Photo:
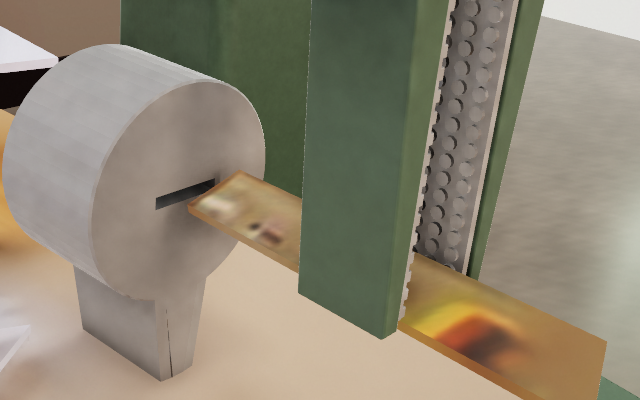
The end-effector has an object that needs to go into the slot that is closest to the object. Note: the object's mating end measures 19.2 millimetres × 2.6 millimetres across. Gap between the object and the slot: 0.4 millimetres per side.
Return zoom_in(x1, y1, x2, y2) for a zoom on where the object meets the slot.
zoom_in(110, 50, 340, 280)
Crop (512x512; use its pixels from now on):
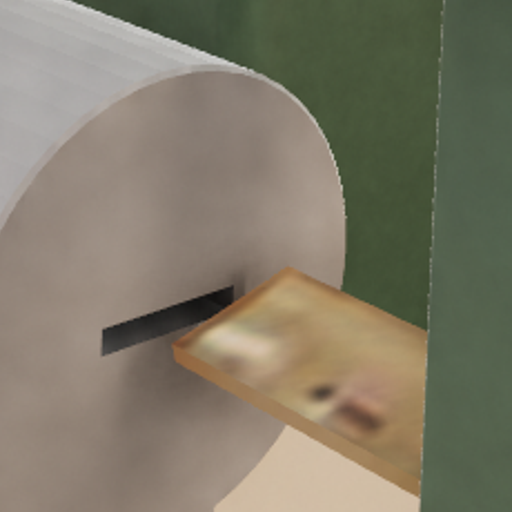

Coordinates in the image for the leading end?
(230, 311)

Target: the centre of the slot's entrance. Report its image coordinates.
(169, 319)

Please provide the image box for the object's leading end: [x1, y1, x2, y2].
[166, 265, 290, 359]

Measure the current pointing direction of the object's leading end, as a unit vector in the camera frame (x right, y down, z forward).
[-0.74, -0.35, 0.57]

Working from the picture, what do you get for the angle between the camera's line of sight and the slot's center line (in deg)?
48.6°

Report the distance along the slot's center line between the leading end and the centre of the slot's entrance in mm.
5.4 mm

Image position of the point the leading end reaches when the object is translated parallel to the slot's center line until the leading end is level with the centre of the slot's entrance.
(197, 296)

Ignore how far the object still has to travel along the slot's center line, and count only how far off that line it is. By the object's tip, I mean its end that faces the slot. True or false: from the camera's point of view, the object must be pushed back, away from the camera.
False

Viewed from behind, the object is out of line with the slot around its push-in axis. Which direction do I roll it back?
Clockwise

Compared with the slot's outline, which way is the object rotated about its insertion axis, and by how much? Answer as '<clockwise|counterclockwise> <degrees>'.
counterclockwise 13.8

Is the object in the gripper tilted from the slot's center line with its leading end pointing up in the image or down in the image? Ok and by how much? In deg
Up, 0.9°
